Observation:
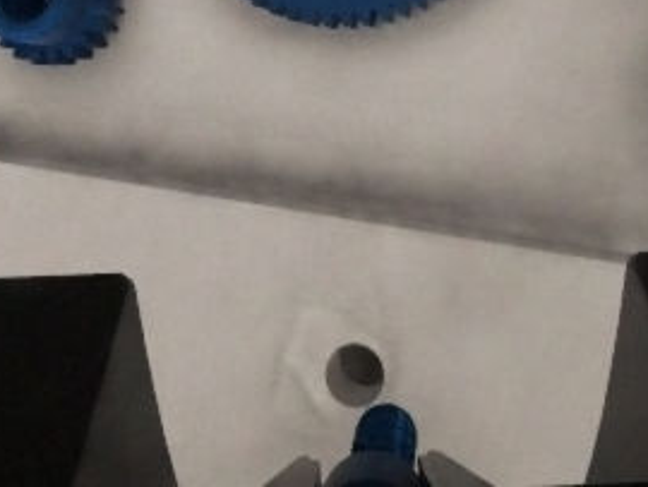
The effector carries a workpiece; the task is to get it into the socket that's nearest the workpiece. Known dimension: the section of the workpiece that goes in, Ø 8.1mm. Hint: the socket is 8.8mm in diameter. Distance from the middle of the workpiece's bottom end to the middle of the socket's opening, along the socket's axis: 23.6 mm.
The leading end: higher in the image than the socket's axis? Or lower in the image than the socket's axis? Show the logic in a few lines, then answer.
Leading end at (386, 433), socket at (354, 375)
Gap along the axis ≈ 23.6 mm
Pushed straight in, it lands at (403, 391)
Its miss has a component of 14.5 px toward the bottom of the picture
Scale that way ≈ 7.12 px/mm
Offset = 14.5 / 7.12 = 2.0 mm
Answer: Lower
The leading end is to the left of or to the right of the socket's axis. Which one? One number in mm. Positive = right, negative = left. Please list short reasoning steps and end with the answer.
Leading end at (386, 433), socket at (354, 375)
Gap along the axis ≈ 23.6 mm
Pushed straight in, it lands at (403, 391)
Its miss has a component of 49.3 px right
Scale that way ≈ 6.55 px/mm
Offset = 49.3 / 6.55 = 7.5 mm
Answer: 7.5
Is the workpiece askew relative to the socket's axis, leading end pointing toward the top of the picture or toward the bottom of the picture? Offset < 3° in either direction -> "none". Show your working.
Leading end at (386, 433)
10 mm back along its center line: (381, 466)
If it were straight, that would be at (377, 454)
The difference has a component of 11.9 px toward the bottom of the picture
At about 8.75 px/mm, that's 11.9 / 8.75 = 1.4 mm
Its tail end leans asin(1.4 / 10) = 8° that way, so its leading end points toward the top of the picture
Answer: Up
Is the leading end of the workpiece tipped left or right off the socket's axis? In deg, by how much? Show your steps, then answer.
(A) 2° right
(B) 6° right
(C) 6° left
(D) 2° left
Leading end at (386, 433)
10 mm back along its center line: (381, 466)
If it were straight, that would be at (377, 454)
The difference has a component of 3.2 px right
At about 7.95 px/mm, that's 3.2 / 7.95 = 0.4 mm
Its tail end leans asin(0.4 / 10) = 2° that way, so its leading end points left
Answer: D
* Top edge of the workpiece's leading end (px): (386, 401)
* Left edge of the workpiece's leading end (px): (355, 432)
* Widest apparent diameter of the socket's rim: 63 px
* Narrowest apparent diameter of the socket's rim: 57 px
